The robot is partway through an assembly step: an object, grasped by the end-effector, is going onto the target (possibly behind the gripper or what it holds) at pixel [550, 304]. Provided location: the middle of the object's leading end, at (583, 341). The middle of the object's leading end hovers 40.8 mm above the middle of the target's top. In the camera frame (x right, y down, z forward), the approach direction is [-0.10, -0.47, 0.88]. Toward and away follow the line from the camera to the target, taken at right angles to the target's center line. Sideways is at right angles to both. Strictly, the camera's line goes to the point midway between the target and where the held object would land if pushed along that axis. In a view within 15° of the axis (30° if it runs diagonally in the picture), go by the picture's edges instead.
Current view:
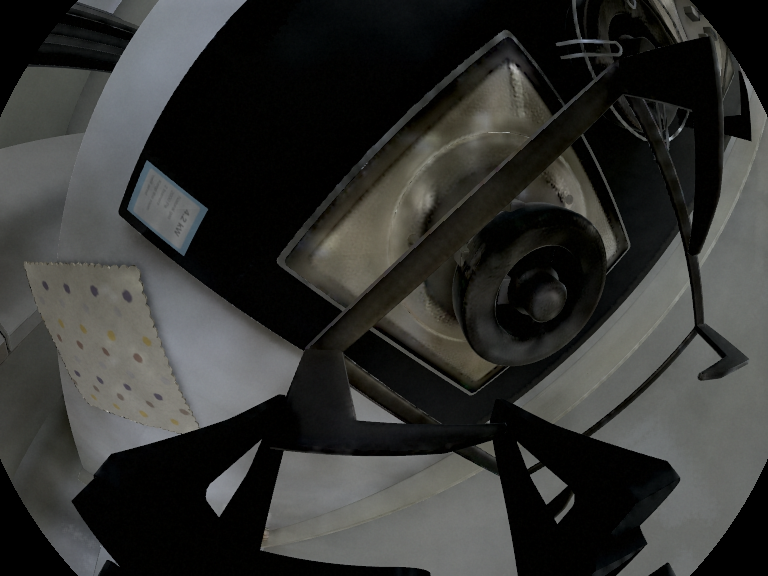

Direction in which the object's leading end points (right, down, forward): [0.01, -0.40, 0.92]
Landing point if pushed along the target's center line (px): (548, 305)

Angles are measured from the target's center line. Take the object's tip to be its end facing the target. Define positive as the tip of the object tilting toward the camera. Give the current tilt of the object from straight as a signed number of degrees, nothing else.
-8

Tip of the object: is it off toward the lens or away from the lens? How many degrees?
Away from the lens, 8°

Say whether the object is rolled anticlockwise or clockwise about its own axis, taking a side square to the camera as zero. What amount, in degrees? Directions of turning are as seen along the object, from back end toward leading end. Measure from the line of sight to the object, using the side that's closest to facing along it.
Clockwise, 8°

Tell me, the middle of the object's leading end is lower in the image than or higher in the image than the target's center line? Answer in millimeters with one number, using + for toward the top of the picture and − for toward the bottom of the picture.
-1.6
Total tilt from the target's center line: 8°
